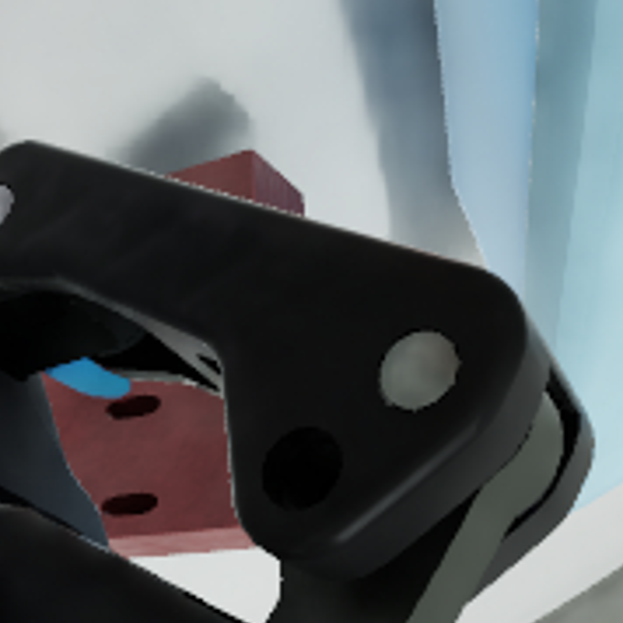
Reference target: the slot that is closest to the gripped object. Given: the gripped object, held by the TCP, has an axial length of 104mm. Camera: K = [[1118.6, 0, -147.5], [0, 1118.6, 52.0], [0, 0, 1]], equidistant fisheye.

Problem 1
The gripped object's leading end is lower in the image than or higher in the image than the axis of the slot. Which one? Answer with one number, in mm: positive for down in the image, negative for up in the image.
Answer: -1.4
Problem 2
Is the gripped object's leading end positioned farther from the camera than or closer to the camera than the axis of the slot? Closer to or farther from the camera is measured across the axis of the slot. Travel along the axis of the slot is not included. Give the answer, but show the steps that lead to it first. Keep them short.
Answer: Leading end at [117, 392], slot at [132, 407]
Gap along the axis ≈ 9.8 mm
Pushed straight in, it lands at [143, 404]
Its miss has a component of 8.7 px closer to the camera
Scale that way ≈ 4.02 px/mm
Offset = 8.7 / 4.02 = 2.2 mm
Final answer: Closer
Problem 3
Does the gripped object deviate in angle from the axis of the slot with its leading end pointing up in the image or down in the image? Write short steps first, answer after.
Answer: Leading end at [117, 392]
10 mm back along its center line: [93, 377]
If it were straight, that would be at [89, 379]
The difference has a component of 3.7 px up in the image
At about 5.34 px/mm, that's 3.7 / 5.34 = 0.7 mm
Its tail end leans asin(0.7 / 10) = 4° that way, so its leading end points down in the image
Final answer: Down
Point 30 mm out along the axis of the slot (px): [47, 368]
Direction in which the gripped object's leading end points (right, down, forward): [0.63, 0.51, 0.59]
